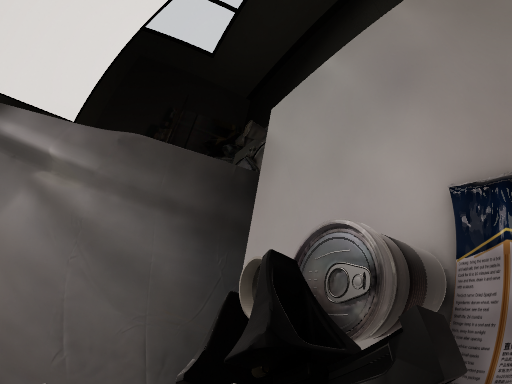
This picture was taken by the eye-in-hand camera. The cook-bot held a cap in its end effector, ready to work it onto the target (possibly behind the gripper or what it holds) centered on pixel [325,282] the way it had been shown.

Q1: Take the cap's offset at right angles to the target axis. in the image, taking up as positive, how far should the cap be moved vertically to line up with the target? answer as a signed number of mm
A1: +7.3 mm

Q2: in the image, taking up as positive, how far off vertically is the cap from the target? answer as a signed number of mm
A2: -7.3 mm

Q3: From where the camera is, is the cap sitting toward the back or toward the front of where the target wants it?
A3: back

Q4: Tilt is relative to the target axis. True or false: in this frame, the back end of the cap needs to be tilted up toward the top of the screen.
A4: True

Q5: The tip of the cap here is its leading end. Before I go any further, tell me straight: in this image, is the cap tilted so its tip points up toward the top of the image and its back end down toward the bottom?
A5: Yes

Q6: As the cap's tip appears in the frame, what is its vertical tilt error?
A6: Tip tilted up

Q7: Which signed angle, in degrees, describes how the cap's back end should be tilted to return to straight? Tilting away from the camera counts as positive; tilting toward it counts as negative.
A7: +6°

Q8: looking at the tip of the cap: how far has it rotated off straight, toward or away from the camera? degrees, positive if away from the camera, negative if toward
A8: +6°
